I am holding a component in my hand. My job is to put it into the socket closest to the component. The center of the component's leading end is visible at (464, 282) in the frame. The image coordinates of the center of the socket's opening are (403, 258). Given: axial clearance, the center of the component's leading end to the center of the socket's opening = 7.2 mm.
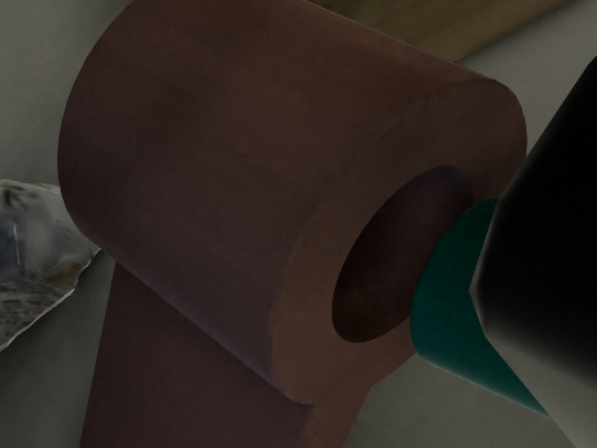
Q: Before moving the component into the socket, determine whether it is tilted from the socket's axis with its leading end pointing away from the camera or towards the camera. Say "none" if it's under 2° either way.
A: away

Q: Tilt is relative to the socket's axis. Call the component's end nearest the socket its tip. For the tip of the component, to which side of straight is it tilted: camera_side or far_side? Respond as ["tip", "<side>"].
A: ["tip", "far_side"]

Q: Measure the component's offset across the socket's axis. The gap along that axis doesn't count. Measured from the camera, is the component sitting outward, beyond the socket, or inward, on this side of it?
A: Outward

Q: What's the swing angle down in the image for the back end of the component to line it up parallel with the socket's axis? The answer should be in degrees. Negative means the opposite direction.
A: +9
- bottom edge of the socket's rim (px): (347, 341)
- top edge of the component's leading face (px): (506, 200)
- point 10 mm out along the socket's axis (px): (454, 288)
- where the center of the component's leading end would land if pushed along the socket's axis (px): (429, 261)
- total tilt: 10°
